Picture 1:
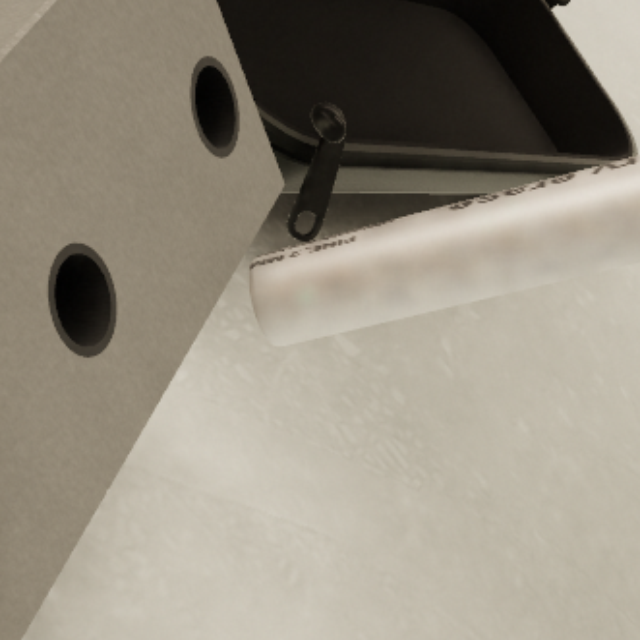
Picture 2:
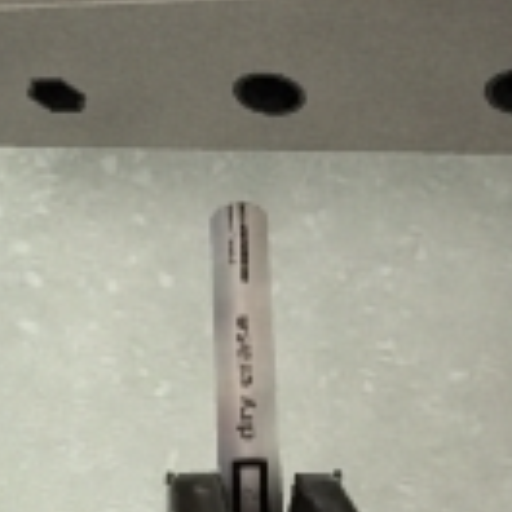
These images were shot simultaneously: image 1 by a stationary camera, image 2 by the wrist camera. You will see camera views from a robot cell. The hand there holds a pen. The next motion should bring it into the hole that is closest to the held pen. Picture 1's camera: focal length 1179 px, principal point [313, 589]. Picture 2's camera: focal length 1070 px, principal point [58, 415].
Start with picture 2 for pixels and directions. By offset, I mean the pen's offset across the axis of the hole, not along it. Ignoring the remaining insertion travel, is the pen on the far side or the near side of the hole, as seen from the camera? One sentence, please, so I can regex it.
It is on the far side.

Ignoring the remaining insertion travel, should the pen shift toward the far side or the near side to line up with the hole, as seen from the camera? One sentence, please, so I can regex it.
It should shift toward the near side.

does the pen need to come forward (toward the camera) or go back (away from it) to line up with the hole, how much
forward, 1.8 mm

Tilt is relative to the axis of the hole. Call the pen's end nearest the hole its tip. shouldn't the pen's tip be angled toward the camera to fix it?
yes

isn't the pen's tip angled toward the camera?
no

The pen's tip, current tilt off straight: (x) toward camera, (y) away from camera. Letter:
y

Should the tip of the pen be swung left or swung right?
It should be swung right.
